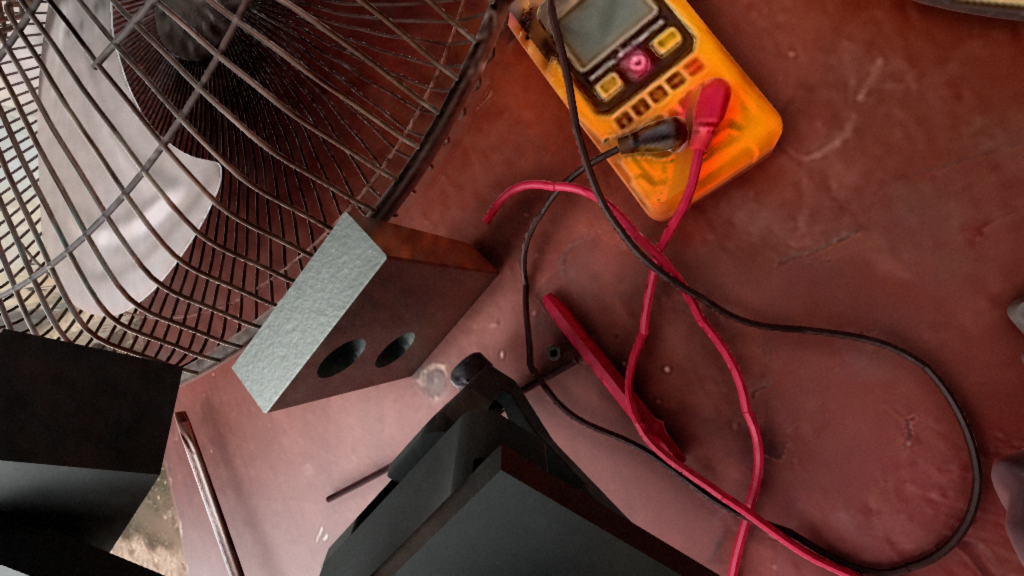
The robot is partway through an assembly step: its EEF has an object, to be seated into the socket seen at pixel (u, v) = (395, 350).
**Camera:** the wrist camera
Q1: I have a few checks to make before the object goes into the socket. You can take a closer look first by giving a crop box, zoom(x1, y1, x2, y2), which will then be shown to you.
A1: zoom(330, 270, 530, 470)
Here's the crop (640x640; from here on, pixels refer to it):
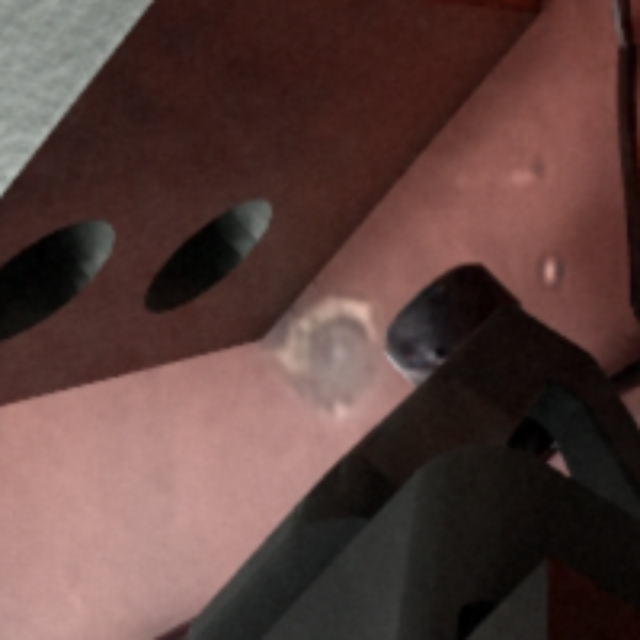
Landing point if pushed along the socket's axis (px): [327, 191]
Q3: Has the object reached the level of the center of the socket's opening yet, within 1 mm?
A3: No
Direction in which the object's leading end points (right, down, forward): [-0.68, -0.68, 0.28]
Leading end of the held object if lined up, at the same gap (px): [311, 376]
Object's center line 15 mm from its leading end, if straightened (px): [506, 389]
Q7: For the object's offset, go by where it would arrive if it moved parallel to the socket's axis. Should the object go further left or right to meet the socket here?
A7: left
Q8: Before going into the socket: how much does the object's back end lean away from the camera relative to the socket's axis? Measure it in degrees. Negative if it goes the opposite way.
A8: 0
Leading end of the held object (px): [426, 301]
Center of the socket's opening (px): [209, 256]
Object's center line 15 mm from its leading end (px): [506, 389]
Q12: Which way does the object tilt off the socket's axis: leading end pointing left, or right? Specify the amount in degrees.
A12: 0 deg
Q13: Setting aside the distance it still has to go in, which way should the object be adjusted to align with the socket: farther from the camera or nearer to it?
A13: Nearer
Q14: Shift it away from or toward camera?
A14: Toward
